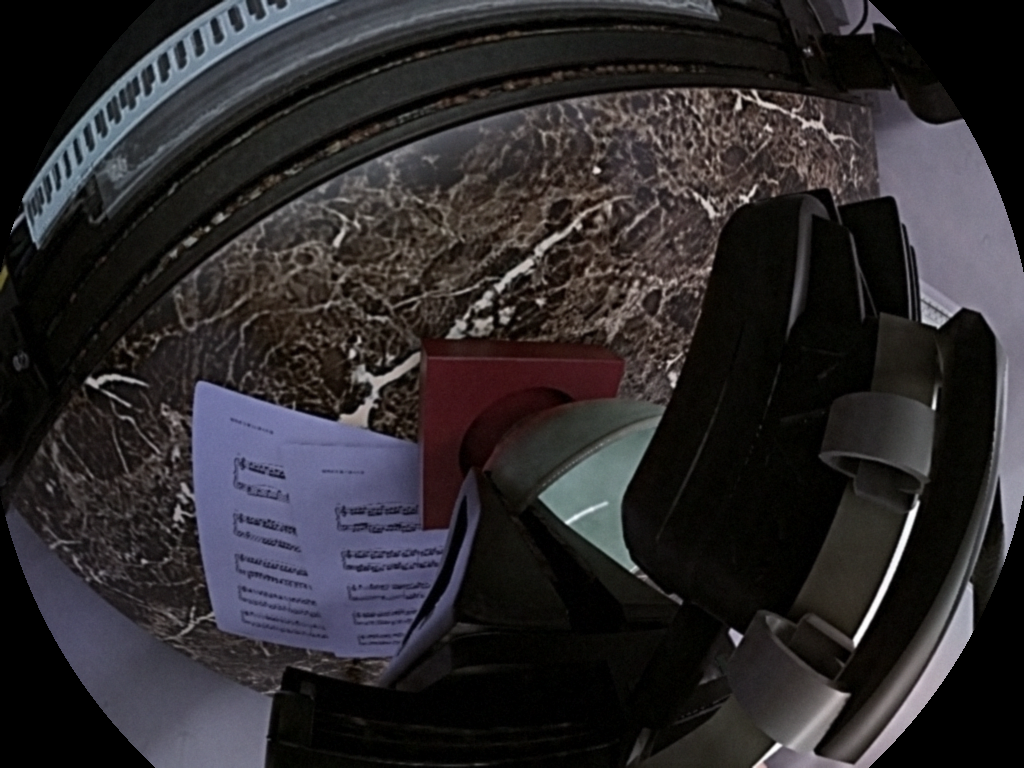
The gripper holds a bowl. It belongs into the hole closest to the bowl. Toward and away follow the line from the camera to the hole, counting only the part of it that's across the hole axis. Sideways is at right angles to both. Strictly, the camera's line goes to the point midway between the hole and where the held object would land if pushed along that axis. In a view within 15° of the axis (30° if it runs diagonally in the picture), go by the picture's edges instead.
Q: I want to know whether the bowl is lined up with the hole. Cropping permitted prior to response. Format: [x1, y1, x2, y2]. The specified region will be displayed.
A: [360, 340, 640, 620]
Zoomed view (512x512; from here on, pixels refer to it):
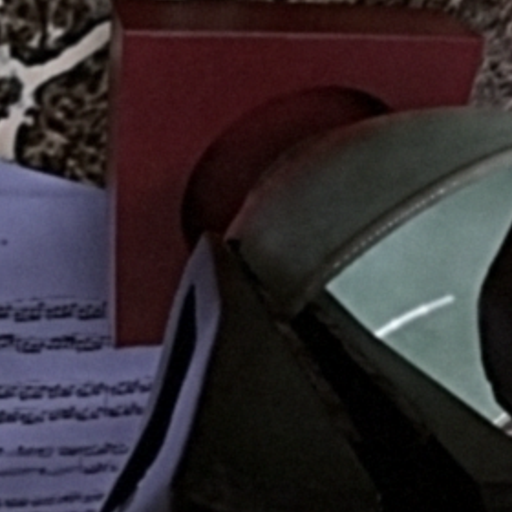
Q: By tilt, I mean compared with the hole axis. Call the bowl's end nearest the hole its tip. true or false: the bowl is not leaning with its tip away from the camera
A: true
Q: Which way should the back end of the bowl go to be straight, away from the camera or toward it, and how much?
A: Toward the camera, 3.9 degrees.
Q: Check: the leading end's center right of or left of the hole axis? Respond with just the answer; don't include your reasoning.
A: Right
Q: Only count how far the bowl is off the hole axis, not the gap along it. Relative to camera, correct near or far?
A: Far
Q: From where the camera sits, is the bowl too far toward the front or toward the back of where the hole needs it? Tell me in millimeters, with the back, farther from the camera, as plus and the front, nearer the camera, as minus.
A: -1.2 mm
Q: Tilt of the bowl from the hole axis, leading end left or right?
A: Left
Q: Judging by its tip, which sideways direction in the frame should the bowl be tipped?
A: Right
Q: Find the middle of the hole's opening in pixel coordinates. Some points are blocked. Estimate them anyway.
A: [304, 202]
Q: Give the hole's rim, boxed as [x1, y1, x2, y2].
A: [181, 85, 414, 296]
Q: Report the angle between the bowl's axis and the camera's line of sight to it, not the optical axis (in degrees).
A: 48.0
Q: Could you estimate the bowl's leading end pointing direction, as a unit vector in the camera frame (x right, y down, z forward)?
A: [-0.40, -0.44, 0.81]
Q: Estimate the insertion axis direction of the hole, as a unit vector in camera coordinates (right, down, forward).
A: [-0.32, -0.42, 0.85]
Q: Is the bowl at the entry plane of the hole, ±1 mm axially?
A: No
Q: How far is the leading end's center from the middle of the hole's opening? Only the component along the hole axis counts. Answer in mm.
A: 10.9 mm
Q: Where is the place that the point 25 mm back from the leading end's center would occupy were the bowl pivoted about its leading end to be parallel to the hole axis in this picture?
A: [365, 270]
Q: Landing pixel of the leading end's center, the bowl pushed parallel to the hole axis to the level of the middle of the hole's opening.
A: [313, 192]
